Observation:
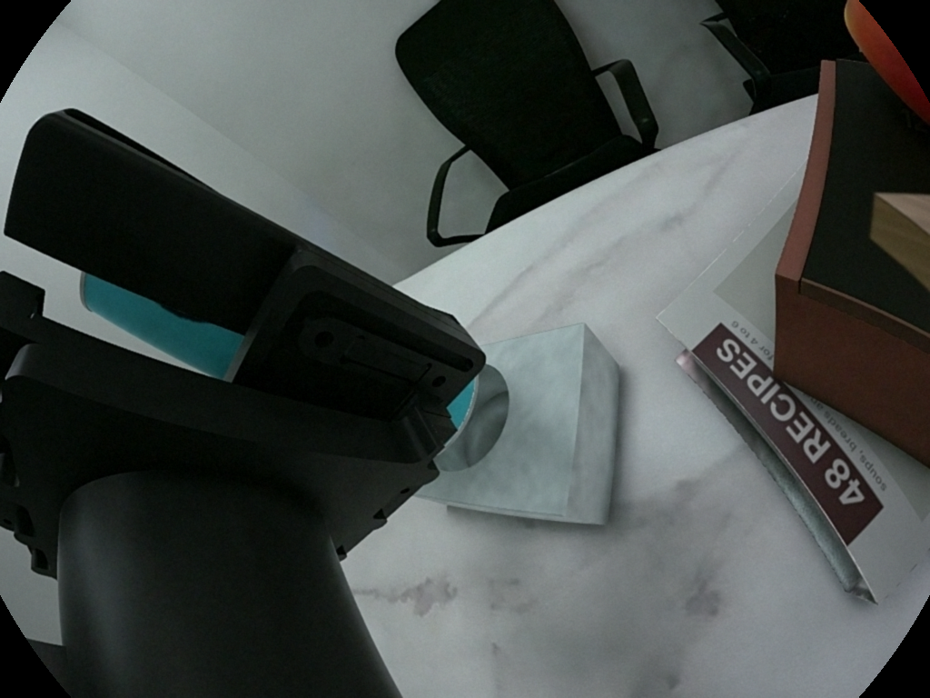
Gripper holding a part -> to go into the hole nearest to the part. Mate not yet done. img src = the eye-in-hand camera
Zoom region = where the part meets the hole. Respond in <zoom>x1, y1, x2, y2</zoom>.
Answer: <zoom>350, 340, 540, 530</zoom>
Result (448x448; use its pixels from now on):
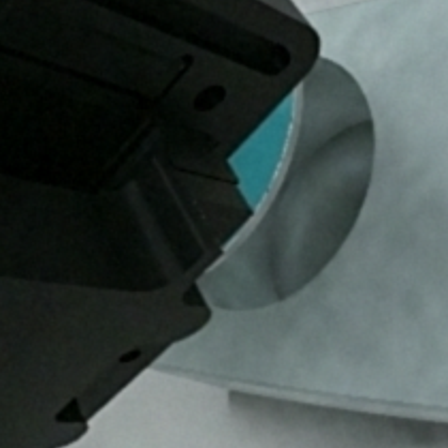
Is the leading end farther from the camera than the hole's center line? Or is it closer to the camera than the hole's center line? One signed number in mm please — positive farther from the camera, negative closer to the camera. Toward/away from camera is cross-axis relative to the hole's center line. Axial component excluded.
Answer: 0.7
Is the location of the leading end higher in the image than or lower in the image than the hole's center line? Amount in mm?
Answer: 0.0 mm
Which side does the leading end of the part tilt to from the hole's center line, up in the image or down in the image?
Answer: Up
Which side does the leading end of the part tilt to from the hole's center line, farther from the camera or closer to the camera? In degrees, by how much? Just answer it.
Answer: Closer, 2°
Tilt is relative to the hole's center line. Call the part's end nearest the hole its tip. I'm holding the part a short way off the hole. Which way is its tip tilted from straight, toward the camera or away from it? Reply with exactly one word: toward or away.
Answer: toward
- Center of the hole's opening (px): [262, 177]
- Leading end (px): [195, 142]
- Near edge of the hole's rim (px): [354, 224]
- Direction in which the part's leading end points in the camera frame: [0.69, 0.43, 0.58]
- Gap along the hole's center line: 21.4 mm
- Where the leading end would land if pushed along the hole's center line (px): [260, 176]
